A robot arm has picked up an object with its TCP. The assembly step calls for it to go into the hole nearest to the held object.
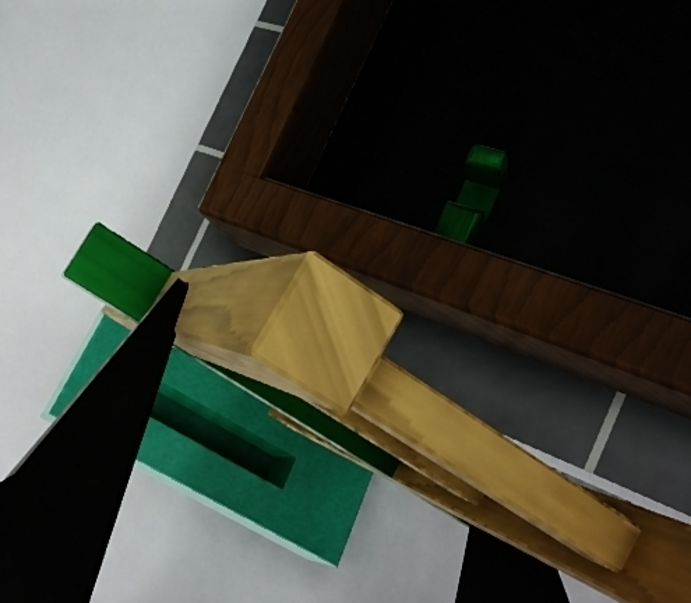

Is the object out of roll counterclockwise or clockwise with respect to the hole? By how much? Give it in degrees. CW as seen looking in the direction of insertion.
clockwise, 1°
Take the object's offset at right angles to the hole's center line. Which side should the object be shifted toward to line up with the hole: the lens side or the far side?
the far side
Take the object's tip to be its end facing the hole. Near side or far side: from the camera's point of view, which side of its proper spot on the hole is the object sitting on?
Near side
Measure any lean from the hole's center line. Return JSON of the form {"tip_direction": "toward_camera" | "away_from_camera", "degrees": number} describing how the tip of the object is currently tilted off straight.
{"tip_direction": "away_from_camera", "degrees": 9}
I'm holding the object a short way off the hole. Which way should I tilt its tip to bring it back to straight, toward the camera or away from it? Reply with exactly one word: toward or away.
toward
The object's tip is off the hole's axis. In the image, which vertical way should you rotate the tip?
Down
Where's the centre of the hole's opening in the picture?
(206, 427)
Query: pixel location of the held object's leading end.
(212, 357)
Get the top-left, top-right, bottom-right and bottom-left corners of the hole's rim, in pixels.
(126, 361), (296, 457), (282, 489), (109, 394)
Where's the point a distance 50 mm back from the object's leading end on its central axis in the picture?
(315, 395)
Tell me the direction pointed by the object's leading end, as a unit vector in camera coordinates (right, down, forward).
[-0.25, -0.01, 0.97]
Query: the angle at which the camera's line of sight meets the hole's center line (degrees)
19°
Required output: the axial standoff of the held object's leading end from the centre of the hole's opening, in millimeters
25 mm
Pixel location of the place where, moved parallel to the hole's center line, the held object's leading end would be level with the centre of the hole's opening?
(172, 372)
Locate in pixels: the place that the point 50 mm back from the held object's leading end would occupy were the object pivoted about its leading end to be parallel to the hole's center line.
(354, 303)
